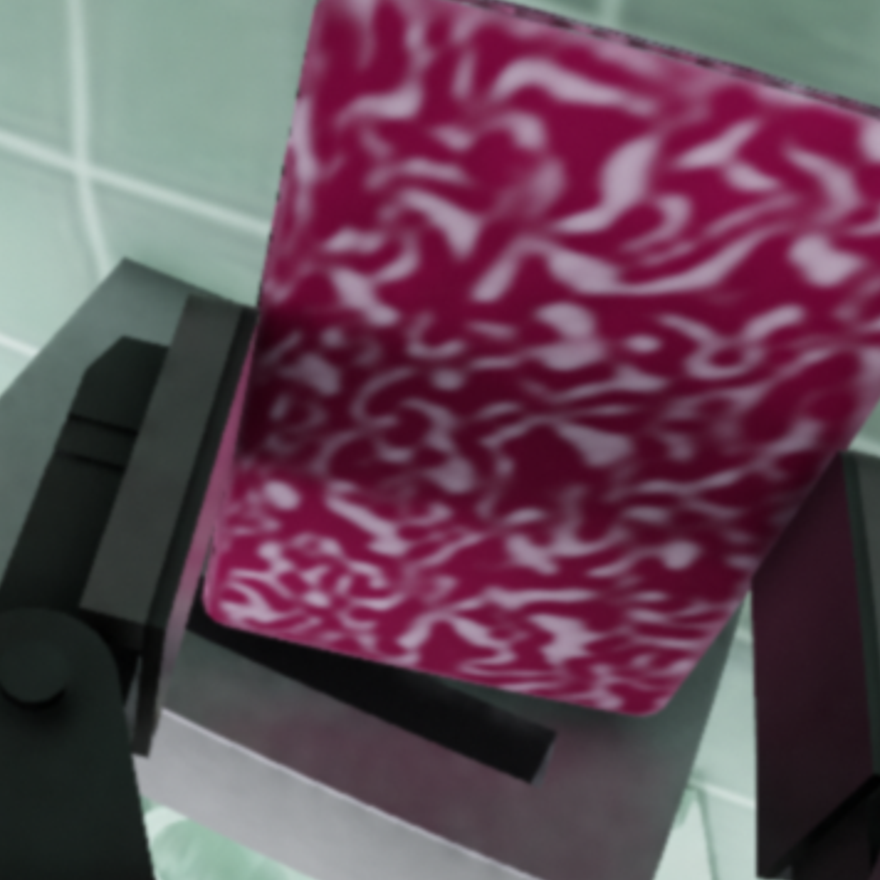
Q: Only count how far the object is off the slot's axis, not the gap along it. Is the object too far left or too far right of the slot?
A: right

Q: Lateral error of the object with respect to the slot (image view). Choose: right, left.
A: Right

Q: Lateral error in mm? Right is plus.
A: 13.7 mm

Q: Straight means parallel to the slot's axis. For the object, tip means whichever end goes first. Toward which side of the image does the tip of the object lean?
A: Left

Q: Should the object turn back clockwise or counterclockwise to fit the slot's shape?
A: clockwise

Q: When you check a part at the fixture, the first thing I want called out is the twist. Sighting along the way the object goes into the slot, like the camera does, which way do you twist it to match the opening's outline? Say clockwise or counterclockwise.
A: clockwise

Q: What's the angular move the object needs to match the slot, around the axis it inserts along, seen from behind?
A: 15 degrees clockwise
